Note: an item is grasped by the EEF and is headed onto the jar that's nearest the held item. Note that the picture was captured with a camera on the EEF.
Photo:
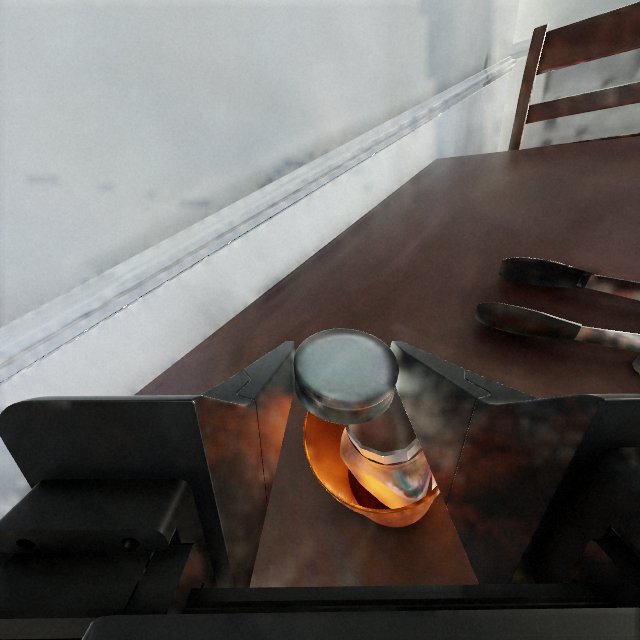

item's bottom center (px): x=343, y=380
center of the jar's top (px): x=383, y=412
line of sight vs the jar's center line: 27°
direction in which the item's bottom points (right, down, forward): [-0.01, 0.83, 0.56]
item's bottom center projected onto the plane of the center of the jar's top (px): x=351, y=401
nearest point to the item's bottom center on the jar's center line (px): x=378, y=390
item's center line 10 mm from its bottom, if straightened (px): x=338, y=366
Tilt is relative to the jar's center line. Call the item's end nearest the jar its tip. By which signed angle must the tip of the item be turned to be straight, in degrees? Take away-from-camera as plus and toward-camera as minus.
+6°
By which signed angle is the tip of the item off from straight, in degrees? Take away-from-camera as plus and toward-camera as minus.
-6°
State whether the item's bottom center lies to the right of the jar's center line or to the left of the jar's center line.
left
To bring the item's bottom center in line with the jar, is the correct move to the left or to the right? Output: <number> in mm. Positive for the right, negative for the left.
12.3
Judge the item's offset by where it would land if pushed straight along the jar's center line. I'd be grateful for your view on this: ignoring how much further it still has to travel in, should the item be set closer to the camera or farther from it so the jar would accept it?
closer
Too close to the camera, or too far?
Too far.
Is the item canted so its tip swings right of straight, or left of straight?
Left
